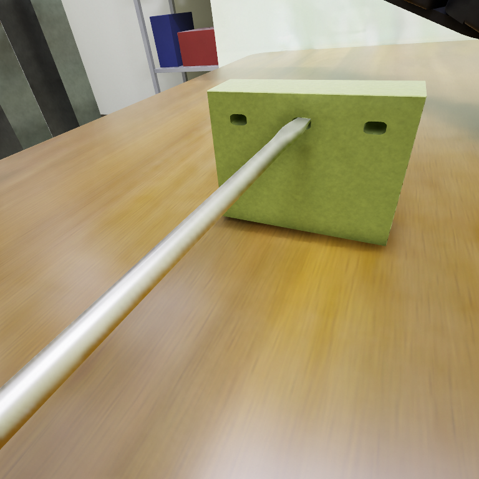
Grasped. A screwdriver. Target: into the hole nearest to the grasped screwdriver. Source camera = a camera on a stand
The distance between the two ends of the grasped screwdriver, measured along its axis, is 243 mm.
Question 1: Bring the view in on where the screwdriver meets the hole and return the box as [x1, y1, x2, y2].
[250, 80, 350, 180]
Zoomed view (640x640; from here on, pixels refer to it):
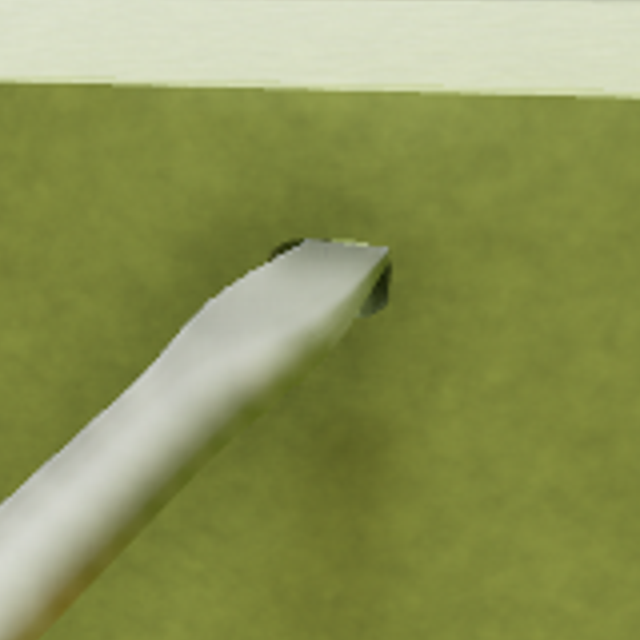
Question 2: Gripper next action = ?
Swing the screwdriver's rear end 4 degrees right, pivoting on its leading end. Shift the screwdriver 2.0 mm left and 3.2 mm down in the image. Then guide it straight in.
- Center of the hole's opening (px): [327, 279]
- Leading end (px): [348, 250]
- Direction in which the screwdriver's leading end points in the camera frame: [0.46, -0.57, 0.68]
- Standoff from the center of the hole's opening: 4.6 mm
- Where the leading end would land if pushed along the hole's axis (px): [369, 225]
